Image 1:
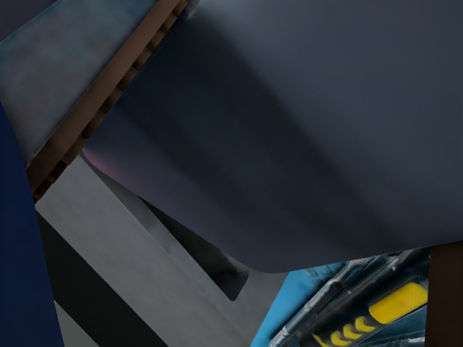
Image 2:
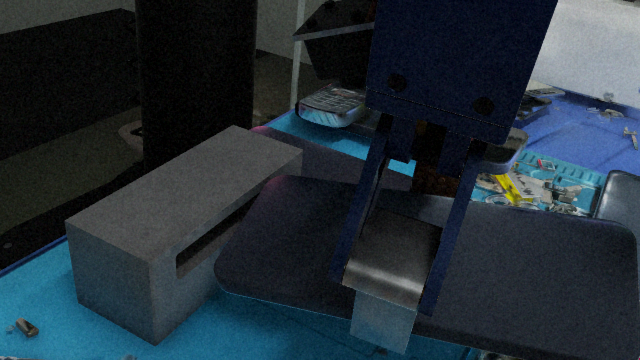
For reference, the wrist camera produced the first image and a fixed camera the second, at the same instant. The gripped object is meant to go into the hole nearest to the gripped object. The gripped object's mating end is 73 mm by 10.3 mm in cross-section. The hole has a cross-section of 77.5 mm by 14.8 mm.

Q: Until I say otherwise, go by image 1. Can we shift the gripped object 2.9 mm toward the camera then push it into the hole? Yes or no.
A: No. That move goes the wrong way. Tilt the gripped object's tail end 4° down in the image and 11° away from the camera, pivoting on its leading end. Turn it 12° clockwise, as seen from its tail end. Move the gripped object 2.9 mm away from the camera. Then guide it straight in.
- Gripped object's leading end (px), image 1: (180, 207)
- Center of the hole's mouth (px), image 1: (173, 207)
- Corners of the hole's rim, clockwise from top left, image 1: (79, 129), (109, 104), (251, 272), (233, 303)
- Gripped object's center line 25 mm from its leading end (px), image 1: (216, 188)
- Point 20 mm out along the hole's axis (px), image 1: (211, 193)
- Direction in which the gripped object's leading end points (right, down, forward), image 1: [-0.48, 0.27, 0.83]
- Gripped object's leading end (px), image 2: (243, 226)
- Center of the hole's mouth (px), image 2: (230, 226)
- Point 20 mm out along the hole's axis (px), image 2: (265, 241)
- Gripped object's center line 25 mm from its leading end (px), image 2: (291, 234)
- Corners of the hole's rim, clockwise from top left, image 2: (175, 255), (275, 180), (274, 203), (176, 282)
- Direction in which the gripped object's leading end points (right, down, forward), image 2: [-0.93, -0.13, 0.34]
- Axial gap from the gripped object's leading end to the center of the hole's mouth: 7.1 mm
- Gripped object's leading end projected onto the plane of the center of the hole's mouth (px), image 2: (231, 221)
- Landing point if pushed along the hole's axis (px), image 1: (167, 211)
